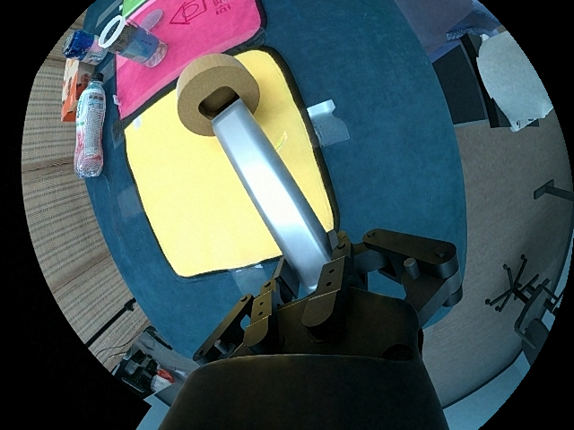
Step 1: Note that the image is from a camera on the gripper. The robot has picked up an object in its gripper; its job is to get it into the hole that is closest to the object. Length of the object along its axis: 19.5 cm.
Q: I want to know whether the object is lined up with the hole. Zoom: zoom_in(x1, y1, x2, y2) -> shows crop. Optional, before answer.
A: zoom_in(160, 10, 360, 210)
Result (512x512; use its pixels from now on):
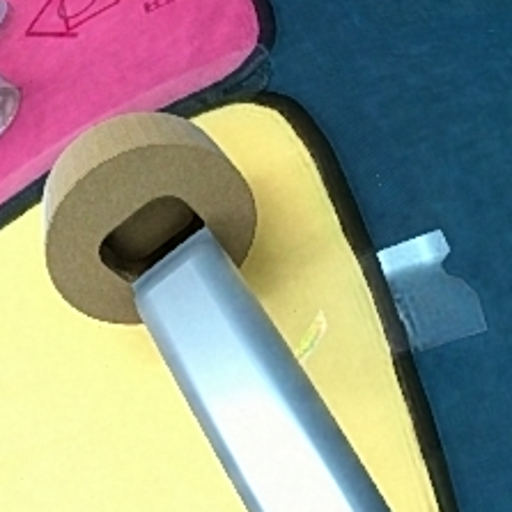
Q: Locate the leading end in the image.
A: (167, 254)
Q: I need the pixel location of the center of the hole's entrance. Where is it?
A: (153, 242)
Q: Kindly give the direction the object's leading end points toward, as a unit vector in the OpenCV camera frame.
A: [-0.51, -0.86, 0.07]
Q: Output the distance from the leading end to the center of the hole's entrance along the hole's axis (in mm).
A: 1.7 mm
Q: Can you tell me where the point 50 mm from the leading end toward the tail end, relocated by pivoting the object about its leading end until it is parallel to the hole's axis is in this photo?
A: (202, 334)
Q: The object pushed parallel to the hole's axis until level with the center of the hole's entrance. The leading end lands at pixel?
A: (166, 252)
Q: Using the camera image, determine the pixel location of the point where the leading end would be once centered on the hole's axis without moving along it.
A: (154, 244)
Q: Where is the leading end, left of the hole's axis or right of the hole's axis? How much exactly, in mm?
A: right, 3.0 mm
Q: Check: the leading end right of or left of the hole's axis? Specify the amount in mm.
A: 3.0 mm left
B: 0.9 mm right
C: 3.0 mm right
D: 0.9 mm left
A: C
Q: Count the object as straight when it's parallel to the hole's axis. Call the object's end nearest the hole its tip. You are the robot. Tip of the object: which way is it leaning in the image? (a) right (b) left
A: b
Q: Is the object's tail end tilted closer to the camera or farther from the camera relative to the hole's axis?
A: farther
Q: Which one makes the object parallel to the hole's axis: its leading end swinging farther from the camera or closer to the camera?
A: farther
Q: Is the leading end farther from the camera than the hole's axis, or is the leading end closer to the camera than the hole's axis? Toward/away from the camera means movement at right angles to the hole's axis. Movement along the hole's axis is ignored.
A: farther
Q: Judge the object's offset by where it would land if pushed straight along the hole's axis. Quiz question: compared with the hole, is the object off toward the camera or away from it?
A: Away from it
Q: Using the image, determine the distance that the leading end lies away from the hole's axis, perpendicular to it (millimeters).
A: 7.6 mm
